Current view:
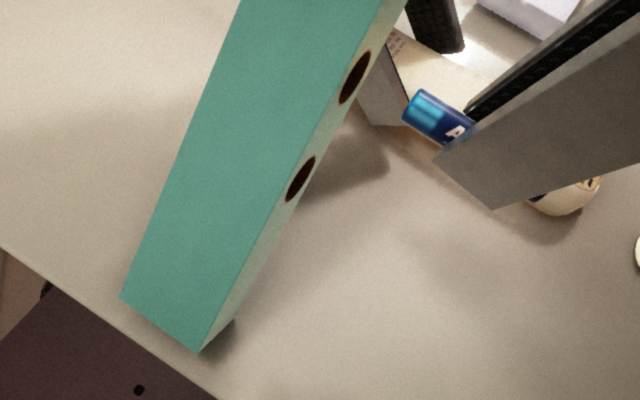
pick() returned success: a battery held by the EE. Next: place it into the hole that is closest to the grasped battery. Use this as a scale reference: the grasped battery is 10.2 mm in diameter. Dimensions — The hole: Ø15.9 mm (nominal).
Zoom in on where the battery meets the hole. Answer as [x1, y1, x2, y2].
[320, 0, 500, 180]
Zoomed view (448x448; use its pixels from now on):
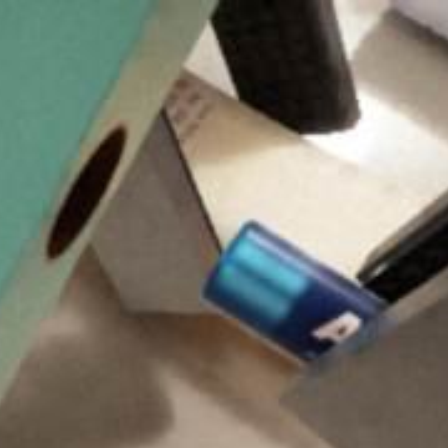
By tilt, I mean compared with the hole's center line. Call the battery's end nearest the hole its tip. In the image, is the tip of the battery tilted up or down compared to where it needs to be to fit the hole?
up
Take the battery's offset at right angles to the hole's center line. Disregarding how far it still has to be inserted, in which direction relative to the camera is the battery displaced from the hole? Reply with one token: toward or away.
away
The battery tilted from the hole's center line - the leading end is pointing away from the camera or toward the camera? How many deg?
2 degrees toward
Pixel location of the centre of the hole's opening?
(86, 194)
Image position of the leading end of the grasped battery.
(222, 257)
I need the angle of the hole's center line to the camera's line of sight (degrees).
78
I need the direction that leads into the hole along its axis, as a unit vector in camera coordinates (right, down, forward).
[-0.83, -0.53, 0.14]
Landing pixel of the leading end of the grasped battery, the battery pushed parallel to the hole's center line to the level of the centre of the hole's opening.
(103, 187)
